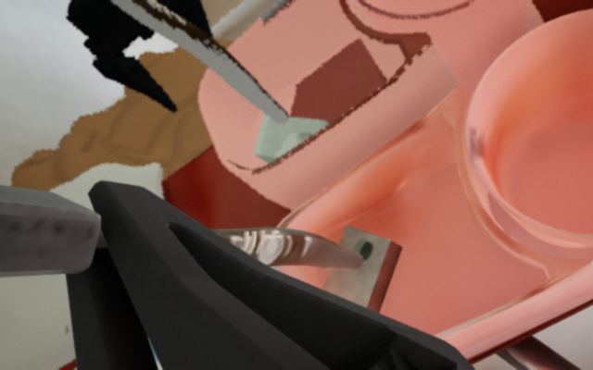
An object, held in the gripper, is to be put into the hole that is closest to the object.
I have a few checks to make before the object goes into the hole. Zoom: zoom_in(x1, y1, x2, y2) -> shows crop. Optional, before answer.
zoom_in(300, 210, 400, 310)
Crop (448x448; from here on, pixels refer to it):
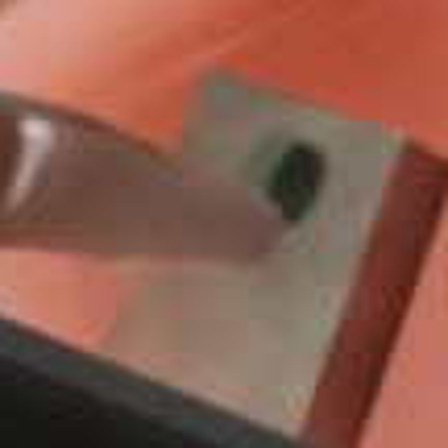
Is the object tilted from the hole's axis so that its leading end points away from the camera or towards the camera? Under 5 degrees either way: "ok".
ok
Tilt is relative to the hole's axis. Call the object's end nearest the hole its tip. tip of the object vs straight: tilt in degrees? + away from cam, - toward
+3°
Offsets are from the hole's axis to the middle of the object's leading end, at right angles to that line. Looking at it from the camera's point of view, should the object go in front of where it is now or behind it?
behind
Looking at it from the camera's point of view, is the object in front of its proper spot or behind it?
front
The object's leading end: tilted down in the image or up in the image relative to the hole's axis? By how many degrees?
up, 4 degrees
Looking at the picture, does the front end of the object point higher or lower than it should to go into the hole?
higher
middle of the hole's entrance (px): (280,176)
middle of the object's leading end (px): (248,228)
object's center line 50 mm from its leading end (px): (83,216)
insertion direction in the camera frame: [0.41, 0.24, 0.88]
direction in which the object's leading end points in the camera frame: [0.39, 0.17, 0.91]
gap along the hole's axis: 18.6 mm
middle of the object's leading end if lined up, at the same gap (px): (230,155)
